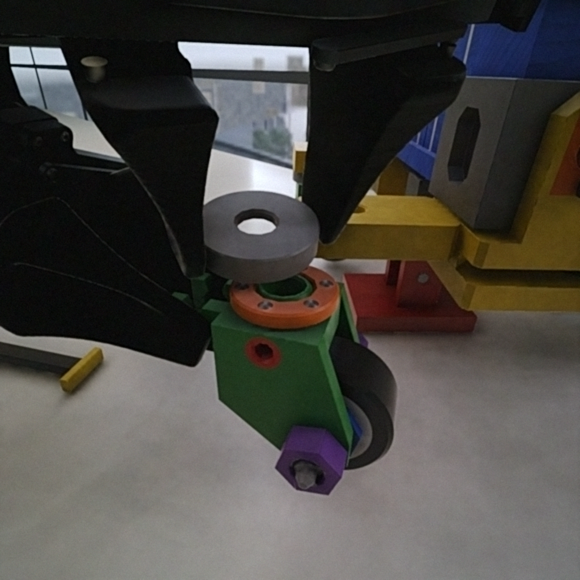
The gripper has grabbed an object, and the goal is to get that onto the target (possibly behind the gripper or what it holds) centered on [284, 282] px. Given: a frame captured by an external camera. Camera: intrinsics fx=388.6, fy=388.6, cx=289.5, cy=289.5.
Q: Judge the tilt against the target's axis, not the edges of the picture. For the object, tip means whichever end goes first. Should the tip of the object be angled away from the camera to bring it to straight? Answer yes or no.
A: no

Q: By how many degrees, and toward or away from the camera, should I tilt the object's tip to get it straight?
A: 13 degrees, toward the camera.
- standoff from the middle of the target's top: 0.009 m
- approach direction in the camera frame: [-0.02, 0.87, 0.49]

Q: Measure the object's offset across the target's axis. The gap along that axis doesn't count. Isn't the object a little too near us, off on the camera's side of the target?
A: No

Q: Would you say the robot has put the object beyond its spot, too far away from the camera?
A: Yes

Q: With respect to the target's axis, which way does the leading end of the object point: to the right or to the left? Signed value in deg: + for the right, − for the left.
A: -1

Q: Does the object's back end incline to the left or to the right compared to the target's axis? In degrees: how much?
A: 1 degree right
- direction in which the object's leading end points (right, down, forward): [-0.06, 0.73, 0.68]

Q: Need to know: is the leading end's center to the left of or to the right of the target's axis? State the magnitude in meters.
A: 0.010 m left

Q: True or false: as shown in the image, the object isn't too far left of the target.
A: False
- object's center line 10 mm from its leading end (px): (256, 221)
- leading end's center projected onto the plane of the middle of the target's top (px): (257, 264)
